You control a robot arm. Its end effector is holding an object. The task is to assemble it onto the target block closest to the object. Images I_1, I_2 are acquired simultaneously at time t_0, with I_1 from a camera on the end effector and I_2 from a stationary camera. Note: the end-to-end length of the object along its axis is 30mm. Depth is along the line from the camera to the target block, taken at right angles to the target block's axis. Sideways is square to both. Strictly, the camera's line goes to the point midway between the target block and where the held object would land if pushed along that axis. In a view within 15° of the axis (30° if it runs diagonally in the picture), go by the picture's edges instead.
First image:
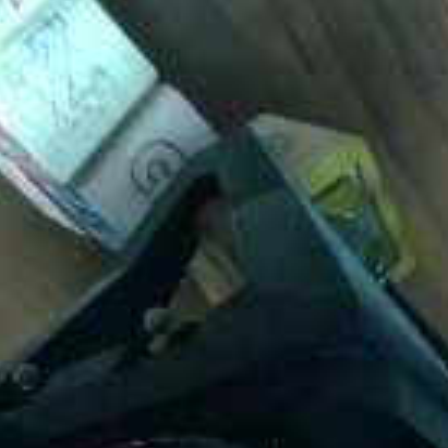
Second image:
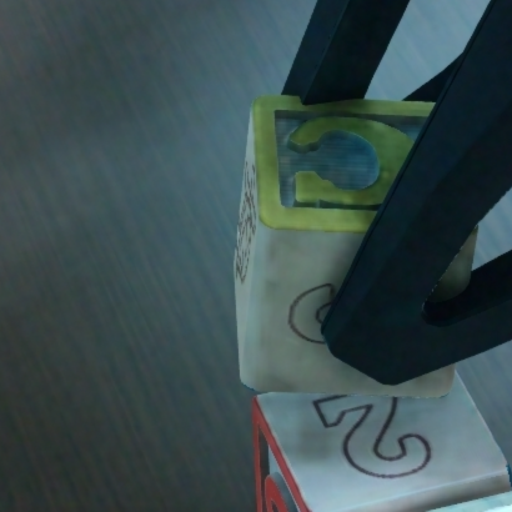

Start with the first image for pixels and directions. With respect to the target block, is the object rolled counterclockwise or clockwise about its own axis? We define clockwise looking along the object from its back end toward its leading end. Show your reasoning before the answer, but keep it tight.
Across its leading end, its midline runs from (180, 254) to (298, 169)
Matched to the target block, that would run from (191, 267) to (289, 155)
So it's rolled about 14° clockwise
Answer: clockwise
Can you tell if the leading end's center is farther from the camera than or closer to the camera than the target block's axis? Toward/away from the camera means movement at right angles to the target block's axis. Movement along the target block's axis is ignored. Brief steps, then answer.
The first image: leading end at (241, 211), target block at (171, 185)
The second image: leading end at (340, 327), target block at (380, 429)
Let g be the gap along the axis, d the offset away from the first image's camera, and s the offset downward in the first image
s ≈ 0.5 mm
In the first image it looks 14.5 mm out along the axis: 0.54 g + 0.84 d = 14.5
In the second image it looks 14.7 mm out along the axis: 0.76 g + 0.49 d + 0.42 s = 14.7
Solving: g = 13.6 mm, d = 8.5 mm
Answer: farther
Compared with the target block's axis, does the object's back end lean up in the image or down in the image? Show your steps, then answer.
Leading end at (241, 211)
10 mm back along its center line: (267, 224)
If it were straight, that would be at (272, 221)
The difference has a component of 4.2 px down in the image
At about 5.29 px/mm, that's 4.2 / 5.29 = 0.8 mm
Its back end leans asin(0.8 / 10) = 5° that way, so its leading end points up in the image
Answer: down
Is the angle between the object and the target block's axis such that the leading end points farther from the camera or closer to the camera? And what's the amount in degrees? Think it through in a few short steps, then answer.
Leading end at (241, 211)
10 mm back along its center line: (267, 224)
If it were straight, that would be at (272, 221)
The difference has a component of 4.2 px closer to the camera
At about 4.09 px/mm, that's 4.2 / 4.09 = 1.0 mm
Its back end leans asin(1.0 / 10) = 6° that way, so its leading end points farther from the camera
Answer: farther, 6 degrees
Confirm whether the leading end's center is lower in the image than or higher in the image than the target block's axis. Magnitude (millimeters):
lower, 0.5 mm
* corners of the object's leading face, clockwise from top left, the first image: (143, 193), (268, 108), (325, 224), (214, 310)
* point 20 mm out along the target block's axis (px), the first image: (227, 204)
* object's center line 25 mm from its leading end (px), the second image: (359, 190)
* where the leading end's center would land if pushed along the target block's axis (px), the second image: (343, 399)
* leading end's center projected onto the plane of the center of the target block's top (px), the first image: (203, 198)
